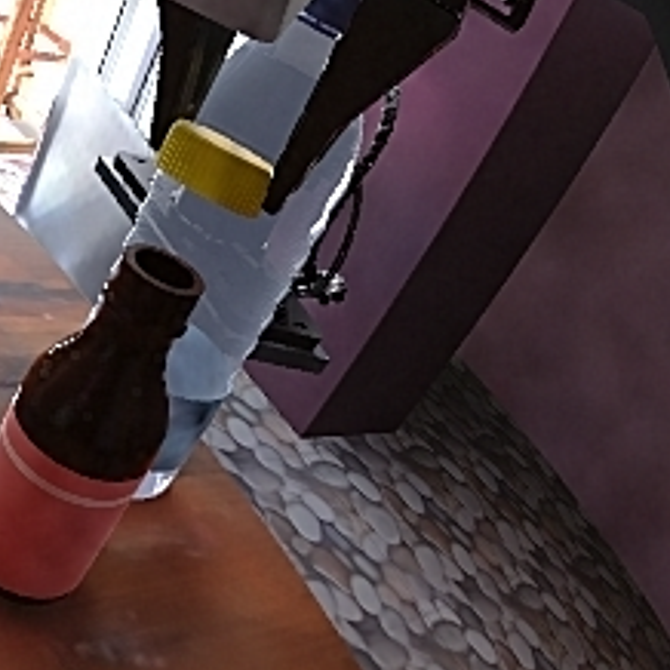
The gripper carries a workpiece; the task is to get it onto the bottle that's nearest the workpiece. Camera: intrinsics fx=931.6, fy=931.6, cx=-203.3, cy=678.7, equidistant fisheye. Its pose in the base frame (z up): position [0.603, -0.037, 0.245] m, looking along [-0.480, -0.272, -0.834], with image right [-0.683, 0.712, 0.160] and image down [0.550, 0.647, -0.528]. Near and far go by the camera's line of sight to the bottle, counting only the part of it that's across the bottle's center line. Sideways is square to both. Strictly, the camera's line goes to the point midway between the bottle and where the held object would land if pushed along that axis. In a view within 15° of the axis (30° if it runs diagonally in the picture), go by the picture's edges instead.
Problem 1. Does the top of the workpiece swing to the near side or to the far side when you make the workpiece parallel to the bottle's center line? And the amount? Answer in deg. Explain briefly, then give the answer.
If it were straight, the workpiece would be seen about 71° from end-on
It's seen about 81° from end-on
Its top leans 81 - 71 = 10° to the far side, so its lower end points to the near side
Final answer: near side, 10 degrees

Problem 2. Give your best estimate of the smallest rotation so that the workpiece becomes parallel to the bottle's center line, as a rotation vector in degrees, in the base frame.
[-1, 10, 0]

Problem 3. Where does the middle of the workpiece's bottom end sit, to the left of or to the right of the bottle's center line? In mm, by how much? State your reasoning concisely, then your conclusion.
Lower end at (206, 188), bottle at (164, 268)
Gap along the axis ≈ 27.5 mm
Pushed straight on, it lands at (167, 267)
Its miss has a component of 2.0 px right
Scale that way ≈ 3.56 px/mm
Offset = 2.0 / 3.56 = 0.6 mm
Final answer: right, 0.6 mm

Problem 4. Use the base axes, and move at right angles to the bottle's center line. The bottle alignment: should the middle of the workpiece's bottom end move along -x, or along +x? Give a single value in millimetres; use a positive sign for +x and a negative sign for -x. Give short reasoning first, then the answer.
Move right ≈ -0.6 mm, along [-0.25, 0.97, 0.00]
Move to the far side ≈ -2.0 mm, along [-0.97, -0.25, 0.00]
x: -0.6 × -0.25 + -2.0 × -0.97 = 2.1 mm
Final answer: 2.1

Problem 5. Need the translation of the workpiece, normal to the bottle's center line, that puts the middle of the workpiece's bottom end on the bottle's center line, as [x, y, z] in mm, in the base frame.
[2.1, -0.1, 0.0]

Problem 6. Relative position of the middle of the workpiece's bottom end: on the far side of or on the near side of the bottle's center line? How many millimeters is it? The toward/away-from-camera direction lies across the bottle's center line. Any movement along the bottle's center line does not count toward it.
far side, 2.0 mm

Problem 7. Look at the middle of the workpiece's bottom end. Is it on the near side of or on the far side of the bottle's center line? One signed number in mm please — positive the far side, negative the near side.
2.0

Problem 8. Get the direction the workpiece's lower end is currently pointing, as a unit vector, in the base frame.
[0.17, 0.02, -0.98]

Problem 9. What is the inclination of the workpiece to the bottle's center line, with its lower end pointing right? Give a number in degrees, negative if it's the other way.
-1
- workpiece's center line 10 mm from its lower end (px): (222, 157)
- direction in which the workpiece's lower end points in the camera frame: [-0.26, 0.63, 0.73]
